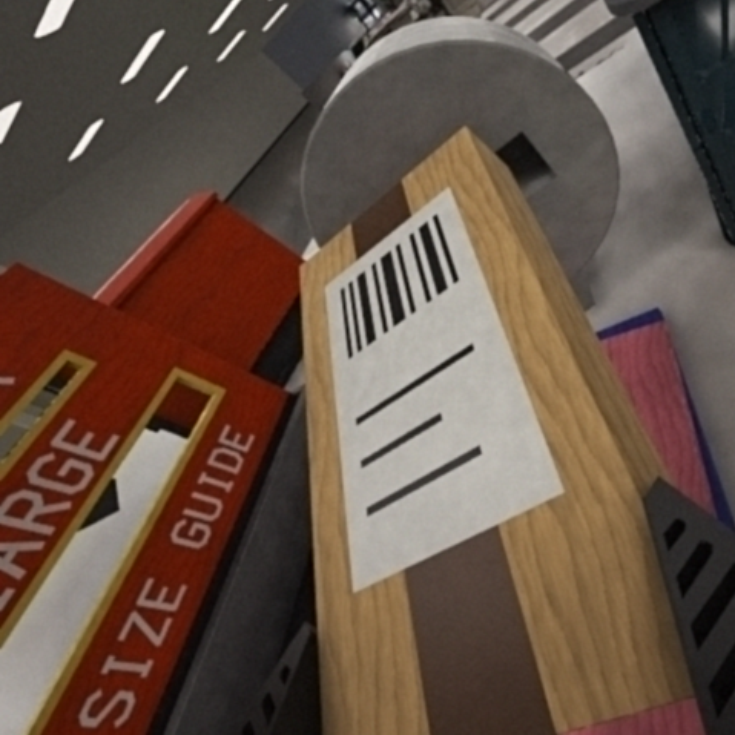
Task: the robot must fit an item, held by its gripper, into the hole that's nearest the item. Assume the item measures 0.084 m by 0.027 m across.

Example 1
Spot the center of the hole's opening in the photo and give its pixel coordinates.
(466, 209)
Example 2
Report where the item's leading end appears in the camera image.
(402, 217)
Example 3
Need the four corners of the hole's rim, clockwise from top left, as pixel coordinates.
(380, 242), (521, 130), (557, 175), (420, 274)
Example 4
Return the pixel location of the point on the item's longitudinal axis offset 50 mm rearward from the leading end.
(431, 331)
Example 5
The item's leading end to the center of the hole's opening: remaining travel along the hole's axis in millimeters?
32.7 mm
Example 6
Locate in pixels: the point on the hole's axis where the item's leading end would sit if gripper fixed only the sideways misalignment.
(471, 251)
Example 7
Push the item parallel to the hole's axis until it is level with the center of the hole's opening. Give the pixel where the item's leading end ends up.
(406, 178)
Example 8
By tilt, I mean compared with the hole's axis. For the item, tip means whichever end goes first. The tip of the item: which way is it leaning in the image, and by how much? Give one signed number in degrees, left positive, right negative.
13°
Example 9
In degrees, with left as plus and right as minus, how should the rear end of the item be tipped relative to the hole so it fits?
+13°
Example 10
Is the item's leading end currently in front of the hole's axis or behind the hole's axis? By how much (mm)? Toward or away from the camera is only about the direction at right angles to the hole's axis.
in front, 16.0 mm
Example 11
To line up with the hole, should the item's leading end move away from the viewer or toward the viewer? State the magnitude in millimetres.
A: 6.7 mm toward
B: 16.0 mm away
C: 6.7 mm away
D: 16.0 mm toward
B
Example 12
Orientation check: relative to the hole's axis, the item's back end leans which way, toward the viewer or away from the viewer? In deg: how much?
away, 14°
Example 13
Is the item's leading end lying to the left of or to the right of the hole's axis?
left
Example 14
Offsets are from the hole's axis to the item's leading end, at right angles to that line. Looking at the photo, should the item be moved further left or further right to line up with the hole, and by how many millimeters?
Further right, 26.5 mm
